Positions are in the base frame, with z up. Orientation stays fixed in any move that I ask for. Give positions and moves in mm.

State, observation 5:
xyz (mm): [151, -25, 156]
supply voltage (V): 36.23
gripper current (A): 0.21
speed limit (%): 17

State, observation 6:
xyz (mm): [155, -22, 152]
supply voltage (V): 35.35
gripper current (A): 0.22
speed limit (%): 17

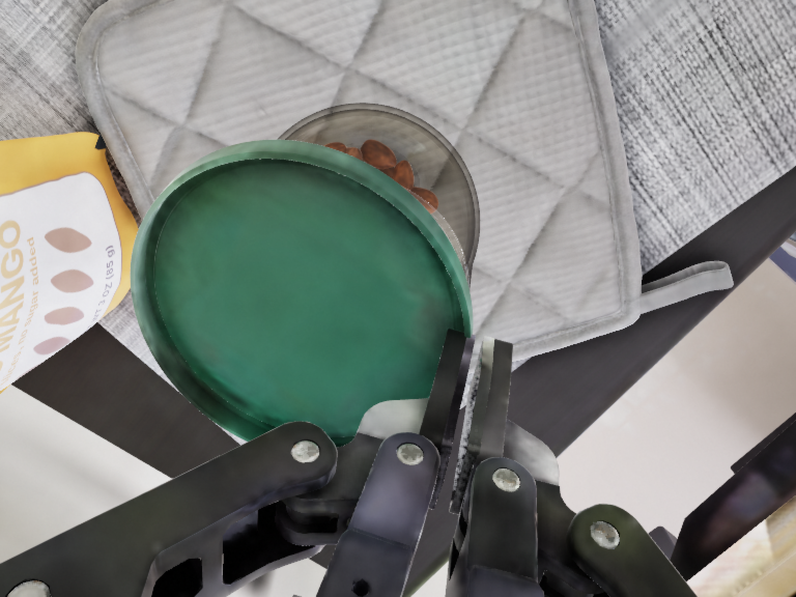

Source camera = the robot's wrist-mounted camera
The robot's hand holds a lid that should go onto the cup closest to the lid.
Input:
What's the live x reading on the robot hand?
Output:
155
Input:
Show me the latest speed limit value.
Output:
17%
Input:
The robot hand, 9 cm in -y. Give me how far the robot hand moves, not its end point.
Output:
[0, -90, 0]
